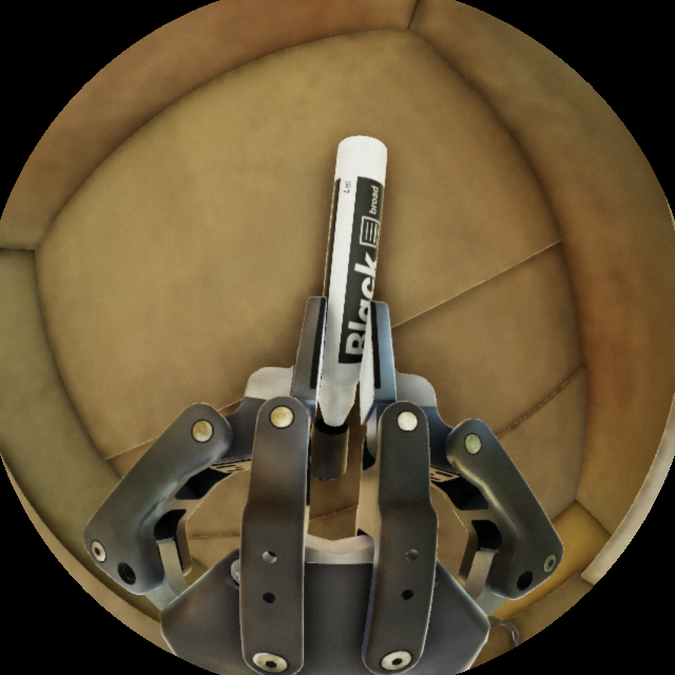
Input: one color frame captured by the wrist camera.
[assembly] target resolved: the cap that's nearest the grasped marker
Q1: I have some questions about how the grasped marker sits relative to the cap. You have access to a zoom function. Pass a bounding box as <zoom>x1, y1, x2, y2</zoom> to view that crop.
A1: <zoom>220, 310, 410, 500</zoom>
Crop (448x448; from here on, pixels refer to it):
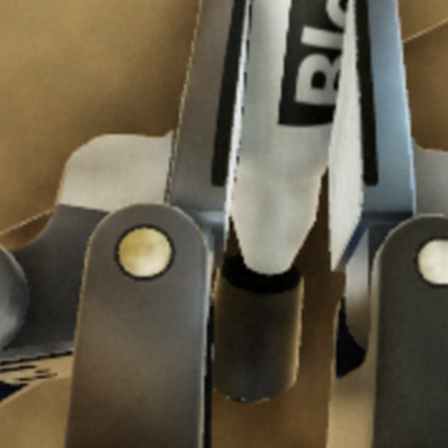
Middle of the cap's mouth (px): (260, 273)
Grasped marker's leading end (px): (267, 261)
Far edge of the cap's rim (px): (263, 255)
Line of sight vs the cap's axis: 61 degrees
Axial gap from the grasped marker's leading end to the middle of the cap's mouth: 2.7 mm
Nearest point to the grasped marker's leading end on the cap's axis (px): (262, 260)
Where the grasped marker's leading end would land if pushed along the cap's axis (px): (265, 275)
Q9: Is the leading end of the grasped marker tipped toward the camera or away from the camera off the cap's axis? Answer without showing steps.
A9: Away
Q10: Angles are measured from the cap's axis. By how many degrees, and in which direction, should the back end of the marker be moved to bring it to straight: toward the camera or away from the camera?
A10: 4°, away from the camera
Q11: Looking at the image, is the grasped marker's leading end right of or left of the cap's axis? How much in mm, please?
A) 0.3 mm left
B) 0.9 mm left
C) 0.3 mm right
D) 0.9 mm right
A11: D
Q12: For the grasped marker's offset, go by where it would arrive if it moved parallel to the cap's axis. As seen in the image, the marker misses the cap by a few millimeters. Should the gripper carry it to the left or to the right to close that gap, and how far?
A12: To the left, 0.9 mm
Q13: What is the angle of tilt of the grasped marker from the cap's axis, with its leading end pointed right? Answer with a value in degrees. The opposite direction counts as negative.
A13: 1
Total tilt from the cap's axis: 4 degrees
